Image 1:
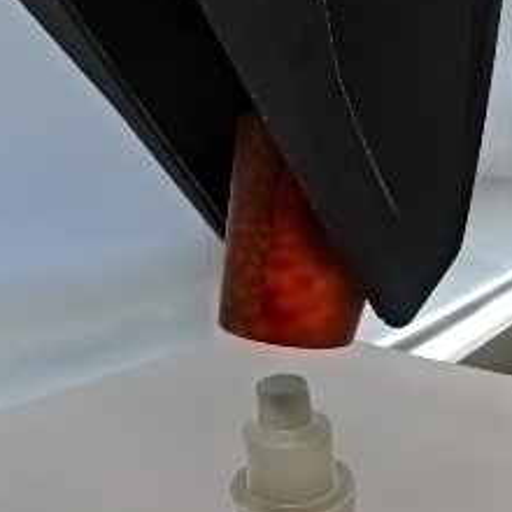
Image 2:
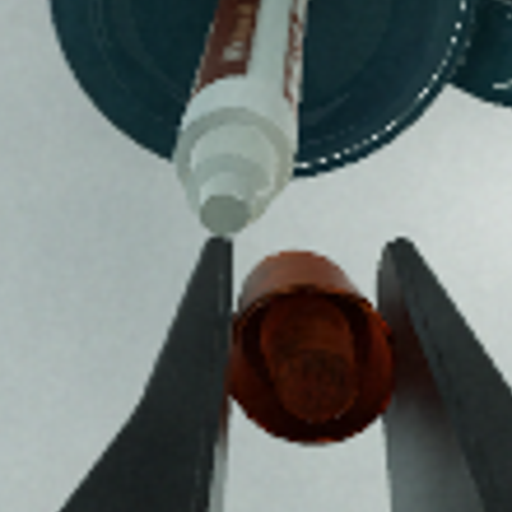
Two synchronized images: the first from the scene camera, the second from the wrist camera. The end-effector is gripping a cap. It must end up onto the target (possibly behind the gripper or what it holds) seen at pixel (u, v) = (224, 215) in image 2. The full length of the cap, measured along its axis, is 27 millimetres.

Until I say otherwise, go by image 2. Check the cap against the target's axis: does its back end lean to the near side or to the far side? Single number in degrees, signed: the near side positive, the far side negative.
15

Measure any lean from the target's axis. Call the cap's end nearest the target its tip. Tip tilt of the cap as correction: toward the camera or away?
As correction, the tip should be tilted 15° toward the camera.

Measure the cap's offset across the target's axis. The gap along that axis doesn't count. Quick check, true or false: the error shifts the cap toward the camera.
False

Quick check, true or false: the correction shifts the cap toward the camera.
True

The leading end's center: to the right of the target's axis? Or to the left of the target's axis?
right

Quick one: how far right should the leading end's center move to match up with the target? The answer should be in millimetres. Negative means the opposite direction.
-10
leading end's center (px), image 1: [285, 333]
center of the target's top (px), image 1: [282, 383]
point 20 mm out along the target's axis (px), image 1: [272, 230]
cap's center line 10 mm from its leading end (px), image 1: [298, 239]
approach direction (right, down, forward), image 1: [0.06, 0.99, 0.10]
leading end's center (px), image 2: [298, 305]
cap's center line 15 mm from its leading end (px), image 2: [300, 349]
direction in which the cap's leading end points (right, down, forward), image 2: [0.04, -0.34, 0.94]
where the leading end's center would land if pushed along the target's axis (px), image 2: [297, 258]
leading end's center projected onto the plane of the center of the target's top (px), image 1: [291, 424]

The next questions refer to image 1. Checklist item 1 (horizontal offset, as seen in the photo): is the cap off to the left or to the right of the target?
Right
